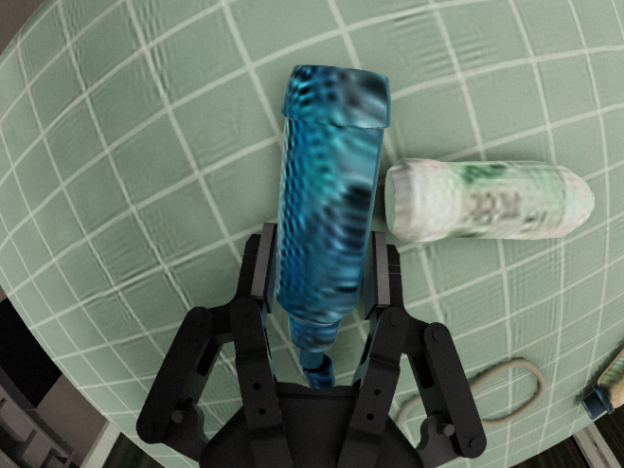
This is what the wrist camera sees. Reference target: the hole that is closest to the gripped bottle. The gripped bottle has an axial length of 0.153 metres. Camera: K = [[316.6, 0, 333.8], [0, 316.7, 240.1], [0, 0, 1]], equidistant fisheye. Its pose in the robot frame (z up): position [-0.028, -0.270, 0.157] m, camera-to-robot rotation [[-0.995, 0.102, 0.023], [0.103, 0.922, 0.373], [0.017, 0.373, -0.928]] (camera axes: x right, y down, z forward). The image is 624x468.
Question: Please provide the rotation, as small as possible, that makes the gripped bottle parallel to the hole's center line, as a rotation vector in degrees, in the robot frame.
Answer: [5, 0, 15]

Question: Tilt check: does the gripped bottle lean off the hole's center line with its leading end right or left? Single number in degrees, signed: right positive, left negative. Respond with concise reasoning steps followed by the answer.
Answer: Leading end at x=310, y=360
50 mm back along its center line: x=316, y=294
If it were straight, that would be at x=291, y=289
The difference has a component of 23.4 px right
At about 1.99 px/mm, that's 23.4 / 1.99 = 11.8 mm
Its back end leans asin(11.8 / 50) = 14° that way, so its leading end points left
Answer: -14

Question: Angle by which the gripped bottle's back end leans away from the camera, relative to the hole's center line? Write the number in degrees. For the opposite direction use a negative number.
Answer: -9

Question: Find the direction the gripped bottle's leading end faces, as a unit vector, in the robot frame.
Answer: [0.21, 0.97, -0.11]

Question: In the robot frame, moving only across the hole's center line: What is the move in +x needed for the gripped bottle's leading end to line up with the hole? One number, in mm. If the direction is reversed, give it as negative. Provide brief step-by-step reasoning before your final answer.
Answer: Move right ≈ 2.9 mm, along [-0.97, -0.06, -0.22]
Move away from the camera ≈ -0.5 mm, along [0.22, 0.00, -0.98]
x: 2.9 × -0.97 + -0.5 × 0.22 = -2.9 mm
Answer: -2.9

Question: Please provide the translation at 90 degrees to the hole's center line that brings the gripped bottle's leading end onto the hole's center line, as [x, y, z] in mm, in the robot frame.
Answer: [-2.9, -0.2, -0.2]
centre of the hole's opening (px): x=316, y=362
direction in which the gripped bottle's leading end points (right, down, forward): [-0.11, 0.88, 0.47]
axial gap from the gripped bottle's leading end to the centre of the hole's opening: 3.1 mm
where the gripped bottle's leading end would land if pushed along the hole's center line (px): x=311, y=363
